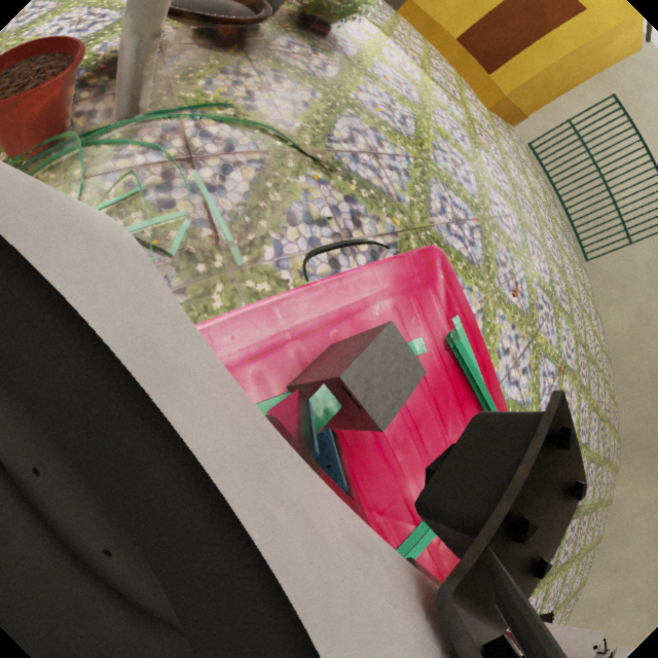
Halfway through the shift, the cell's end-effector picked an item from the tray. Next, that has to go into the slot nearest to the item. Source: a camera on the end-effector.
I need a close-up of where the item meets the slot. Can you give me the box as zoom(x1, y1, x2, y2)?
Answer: zoom(280, 330, 390, 440)
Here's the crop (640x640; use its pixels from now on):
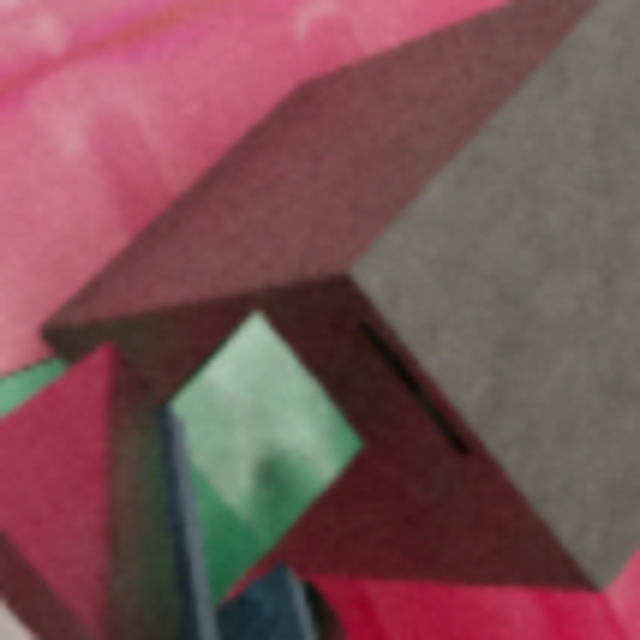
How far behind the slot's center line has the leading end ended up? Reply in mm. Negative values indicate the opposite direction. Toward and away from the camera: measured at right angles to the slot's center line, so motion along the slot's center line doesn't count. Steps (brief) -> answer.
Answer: Leading end at (308,379), slot at (417,390)
Gap along the axis ≈ 7.4 mm
Pushed straight in, it lands at (361,323)
Its miss has a component of 12.3 px toward the viewer
Scale that way ≈ 4.99 px/mm
Offset = 12.3 / 4.99 = 2.5 mm
Answer: -2.5
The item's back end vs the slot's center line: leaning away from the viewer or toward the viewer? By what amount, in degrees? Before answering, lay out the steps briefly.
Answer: Leading end at (308,379)
10 mm back along its center line: (239,456)
If it were straight, that would be at (235,457)
The difference has a component of 2.9 px toward the viewer
At about 4.21 px/mm, that's 2.9 / 4.21 = 0.7 mm
Its back end leans asin(0.7 / 10) = 4° that way, so its leading end points away from the viewer
Answer: 4° toward
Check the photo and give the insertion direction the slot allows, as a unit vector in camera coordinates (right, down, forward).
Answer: [0.63, -0.56, 0.54]
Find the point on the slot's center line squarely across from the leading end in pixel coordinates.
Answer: (366,447)
